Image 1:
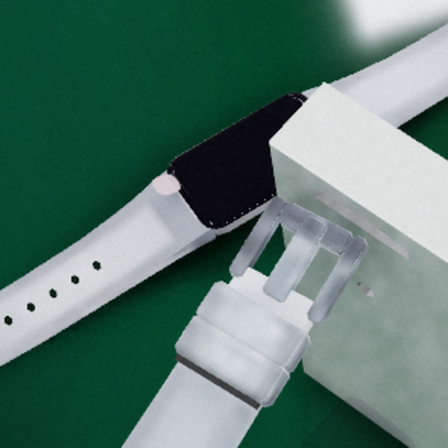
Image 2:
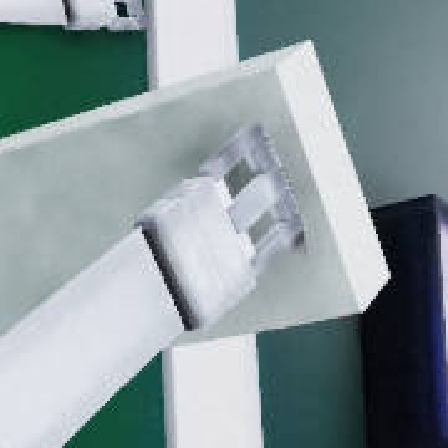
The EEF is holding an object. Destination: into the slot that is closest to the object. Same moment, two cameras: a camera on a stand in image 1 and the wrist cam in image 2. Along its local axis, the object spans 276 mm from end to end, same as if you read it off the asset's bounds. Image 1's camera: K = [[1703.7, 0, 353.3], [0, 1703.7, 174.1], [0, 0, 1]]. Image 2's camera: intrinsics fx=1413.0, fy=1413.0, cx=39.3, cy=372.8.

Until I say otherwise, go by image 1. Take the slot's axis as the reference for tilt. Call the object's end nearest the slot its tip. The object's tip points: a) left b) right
a
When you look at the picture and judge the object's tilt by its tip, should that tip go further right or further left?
The tip should go further right.
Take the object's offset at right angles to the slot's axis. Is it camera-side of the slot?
Yes.
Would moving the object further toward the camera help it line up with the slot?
No
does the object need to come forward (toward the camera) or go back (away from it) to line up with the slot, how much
back, 2 mm
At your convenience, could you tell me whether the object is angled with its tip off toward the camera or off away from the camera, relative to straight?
Toward
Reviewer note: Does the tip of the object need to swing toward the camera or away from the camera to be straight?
The tip needs to swing 10° away from the camera.
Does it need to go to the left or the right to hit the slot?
right
